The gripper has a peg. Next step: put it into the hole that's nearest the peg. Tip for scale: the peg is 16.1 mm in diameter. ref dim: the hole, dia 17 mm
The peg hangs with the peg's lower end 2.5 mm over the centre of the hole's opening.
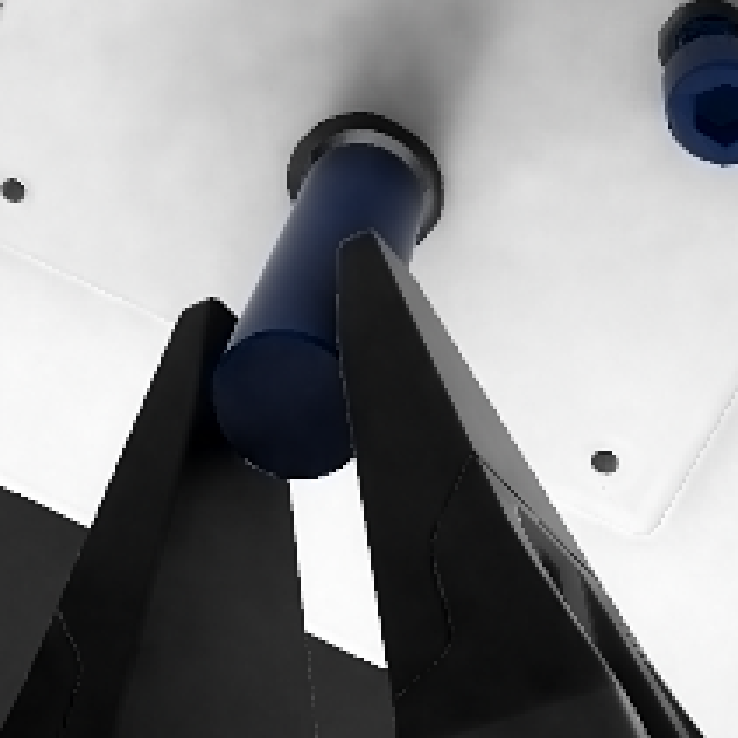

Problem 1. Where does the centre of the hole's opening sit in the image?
(364, 187)
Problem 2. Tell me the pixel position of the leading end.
(363, 199)
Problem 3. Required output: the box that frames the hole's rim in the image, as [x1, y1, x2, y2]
[302, 129, 428, 244]
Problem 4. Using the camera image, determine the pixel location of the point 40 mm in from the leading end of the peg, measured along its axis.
(306, 358)
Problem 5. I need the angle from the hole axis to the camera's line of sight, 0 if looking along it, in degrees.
30.2 deg
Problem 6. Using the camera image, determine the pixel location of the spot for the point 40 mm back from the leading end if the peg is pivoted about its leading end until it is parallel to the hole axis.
(310, 390)
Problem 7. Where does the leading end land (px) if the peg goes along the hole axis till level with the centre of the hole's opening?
(366, 189)
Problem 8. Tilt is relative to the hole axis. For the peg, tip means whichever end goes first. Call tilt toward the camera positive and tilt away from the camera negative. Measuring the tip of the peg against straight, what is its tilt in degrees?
-5.0°
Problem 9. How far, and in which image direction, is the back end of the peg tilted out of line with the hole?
1.9° to the left
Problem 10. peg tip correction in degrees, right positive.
-1.9
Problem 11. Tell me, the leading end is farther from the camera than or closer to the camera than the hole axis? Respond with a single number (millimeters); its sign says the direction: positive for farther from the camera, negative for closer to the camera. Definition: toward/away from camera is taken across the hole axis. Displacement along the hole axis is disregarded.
0.2
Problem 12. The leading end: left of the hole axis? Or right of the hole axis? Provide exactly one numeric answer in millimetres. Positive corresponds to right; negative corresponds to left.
0.3
